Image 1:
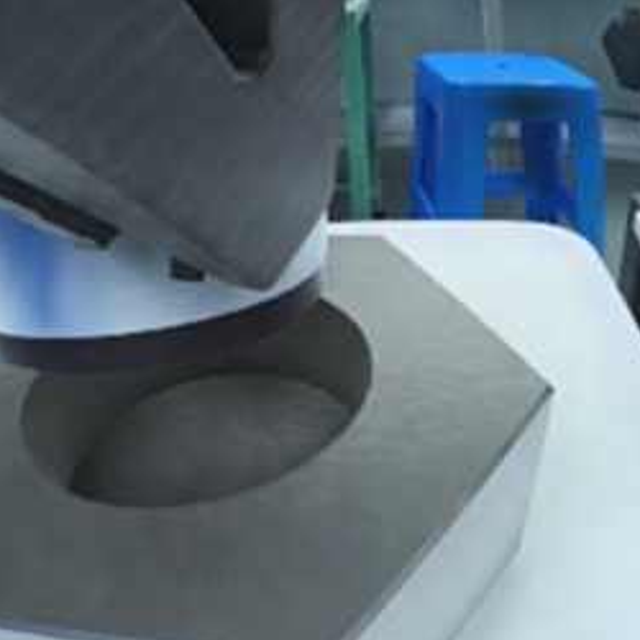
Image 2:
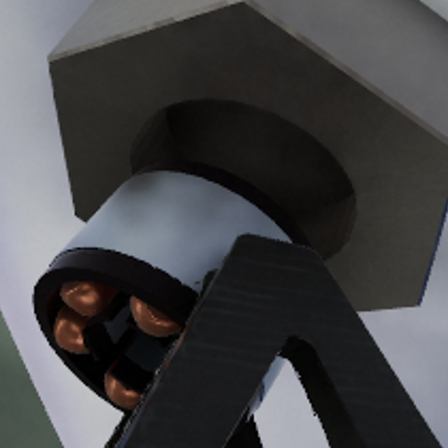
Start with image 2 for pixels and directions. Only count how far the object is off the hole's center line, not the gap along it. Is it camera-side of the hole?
No.

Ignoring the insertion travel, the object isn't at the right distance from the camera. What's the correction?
Bring it closer to the camera.

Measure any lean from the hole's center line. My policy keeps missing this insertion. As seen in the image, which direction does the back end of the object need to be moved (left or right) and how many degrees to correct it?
Right, 9 degrees

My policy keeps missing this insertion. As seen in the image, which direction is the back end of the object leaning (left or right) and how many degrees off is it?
Left, 9 degrees

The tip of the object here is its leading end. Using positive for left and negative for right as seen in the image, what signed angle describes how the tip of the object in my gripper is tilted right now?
-9°
